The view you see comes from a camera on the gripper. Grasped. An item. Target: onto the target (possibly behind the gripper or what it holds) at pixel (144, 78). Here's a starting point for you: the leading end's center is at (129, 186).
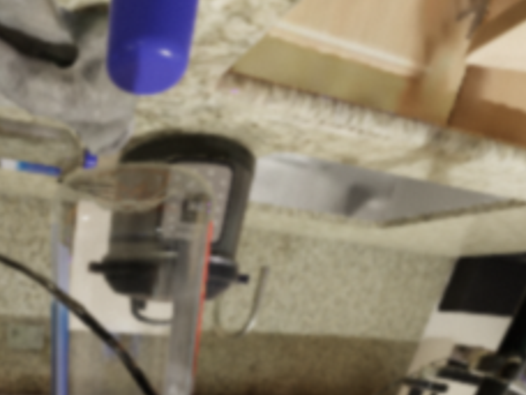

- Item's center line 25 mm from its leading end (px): (125, 254)
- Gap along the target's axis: 0.0362 m
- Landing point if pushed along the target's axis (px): (142, 71)
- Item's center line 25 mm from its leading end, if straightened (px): (121, 255)
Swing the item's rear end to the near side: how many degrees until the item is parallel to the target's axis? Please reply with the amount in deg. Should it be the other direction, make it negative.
-3
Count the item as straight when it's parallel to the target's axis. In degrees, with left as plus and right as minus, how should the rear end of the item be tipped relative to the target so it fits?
+4°
